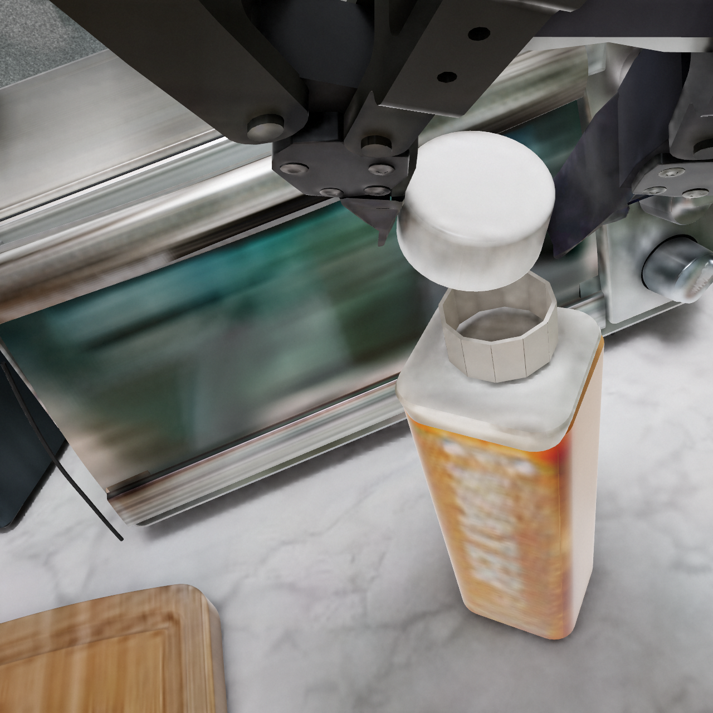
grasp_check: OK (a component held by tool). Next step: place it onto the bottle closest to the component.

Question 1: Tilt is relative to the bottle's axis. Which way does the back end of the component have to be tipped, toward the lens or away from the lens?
Away from the lens

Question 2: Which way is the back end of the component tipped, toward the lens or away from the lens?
Toward the lens

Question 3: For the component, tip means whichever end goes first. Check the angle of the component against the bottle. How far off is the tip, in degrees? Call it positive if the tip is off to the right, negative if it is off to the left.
-14.1°

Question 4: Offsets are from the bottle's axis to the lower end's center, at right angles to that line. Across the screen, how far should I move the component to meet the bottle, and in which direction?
5.4 mm to the right

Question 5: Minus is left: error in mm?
-5.4 mm
